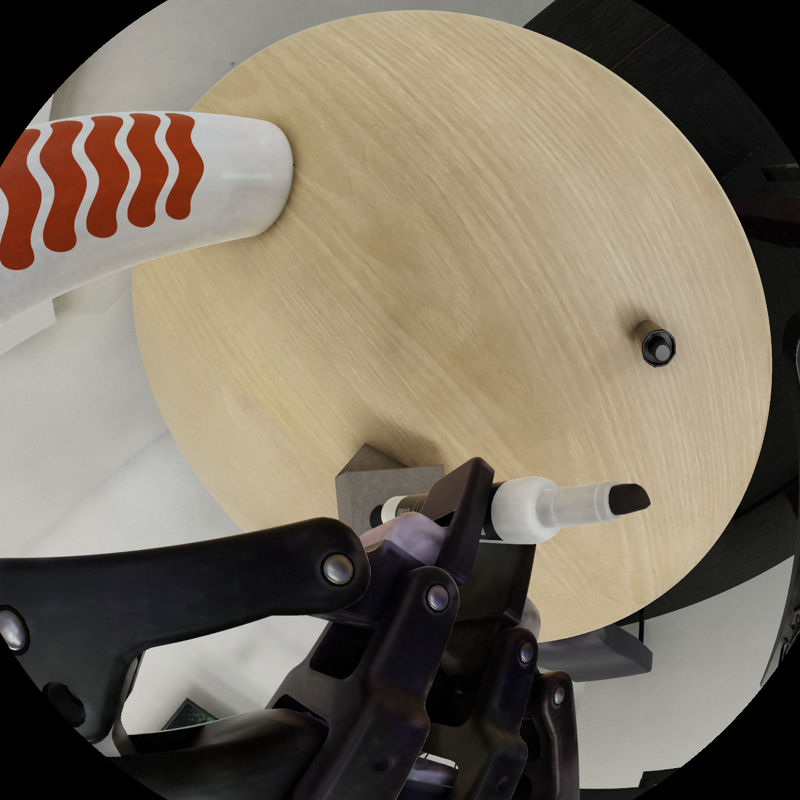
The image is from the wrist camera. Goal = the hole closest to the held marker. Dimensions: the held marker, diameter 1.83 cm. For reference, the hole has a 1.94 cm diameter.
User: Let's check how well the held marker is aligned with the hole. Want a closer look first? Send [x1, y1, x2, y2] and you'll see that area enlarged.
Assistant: [320, 450, 440, 570]
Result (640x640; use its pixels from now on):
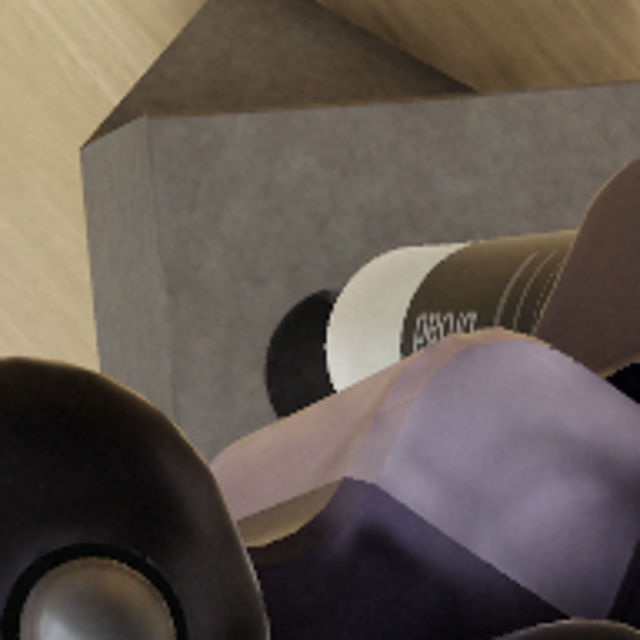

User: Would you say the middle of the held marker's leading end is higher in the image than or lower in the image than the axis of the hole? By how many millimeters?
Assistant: 2.8 mm higher

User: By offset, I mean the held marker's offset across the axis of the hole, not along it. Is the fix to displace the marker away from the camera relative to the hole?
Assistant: Yes

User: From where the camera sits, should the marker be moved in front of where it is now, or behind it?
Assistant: behind

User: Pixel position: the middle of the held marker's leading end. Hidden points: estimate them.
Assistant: (421, 346)

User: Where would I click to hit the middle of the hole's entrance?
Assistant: (349, 371)

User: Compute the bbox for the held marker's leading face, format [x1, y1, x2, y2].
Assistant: [324, 246, 514, 446]

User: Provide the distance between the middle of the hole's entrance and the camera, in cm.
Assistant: 19.3 cm

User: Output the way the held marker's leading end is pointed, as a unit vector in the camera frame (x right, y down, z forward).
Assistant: [-0.37, 0.32, 0.87]

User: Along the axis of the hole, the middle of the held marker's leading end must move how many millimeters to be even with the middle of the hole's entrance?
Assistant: 38.4 mm

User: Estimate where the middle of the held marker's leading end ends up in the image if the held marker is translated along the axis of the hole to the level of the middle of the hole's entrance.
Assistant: (295, 342)
